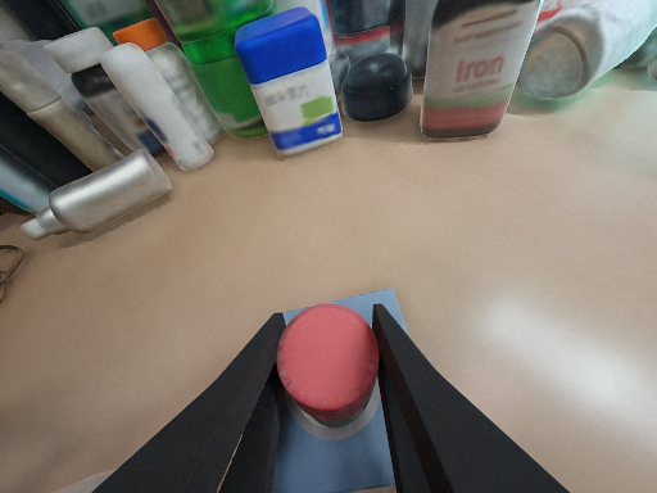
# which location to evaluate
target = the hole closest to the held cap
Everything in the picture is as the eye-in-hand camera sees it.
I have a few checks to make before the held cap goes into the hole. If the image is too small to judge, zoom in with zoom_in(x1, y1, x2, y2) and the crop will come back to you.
zoom_in(220, 240, 430, 450)
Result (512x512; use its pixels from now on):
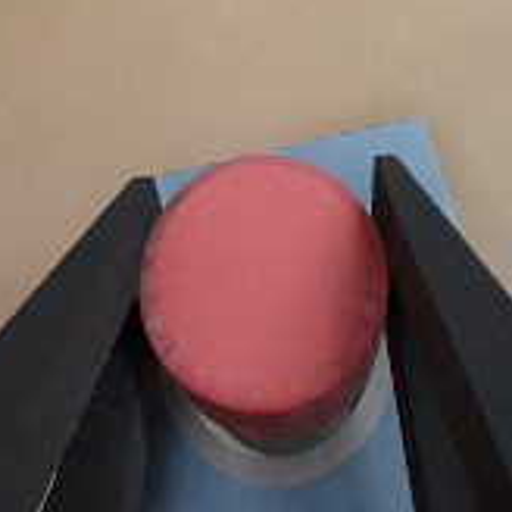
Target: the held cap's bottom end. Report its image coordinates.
(270, 305)
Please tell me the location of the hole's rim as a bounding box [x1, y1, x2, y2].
[176, 228, 375, 457]
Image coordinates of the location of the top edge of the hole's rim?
(271, 228)
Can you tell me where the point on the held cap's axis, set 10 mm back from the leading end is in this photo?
(265, 283)
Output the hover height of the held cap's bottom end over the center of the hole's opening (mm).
15.7
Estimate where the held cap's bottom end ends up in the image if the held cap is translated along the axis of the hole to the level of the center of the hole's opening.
(291, 324)
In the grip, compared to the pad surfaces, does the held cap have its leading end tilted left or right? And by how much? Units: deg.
0.3° right
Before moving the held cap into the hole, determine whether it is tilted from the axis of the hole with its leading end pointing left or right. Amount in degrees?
8.7° left
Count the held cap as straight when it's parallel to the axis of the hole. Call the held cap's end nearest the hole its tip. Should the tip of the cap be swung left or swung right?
It should be swung right.
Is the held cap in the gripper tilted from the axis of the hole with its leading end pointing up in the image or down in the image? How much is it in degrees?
4.2° down
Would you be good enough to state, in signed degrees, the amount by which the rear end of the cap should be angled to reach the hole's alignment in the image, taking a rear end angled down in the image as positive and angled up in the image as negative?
+4.2°
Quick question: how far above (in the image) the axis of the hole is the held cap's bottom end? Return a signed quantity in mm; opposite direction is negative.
+0.8
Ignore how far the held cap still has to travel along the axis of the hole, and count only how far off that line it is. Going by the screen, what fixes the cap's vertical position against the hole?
Bring it lower
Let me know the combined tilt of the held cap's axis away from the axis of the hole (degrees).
9.7
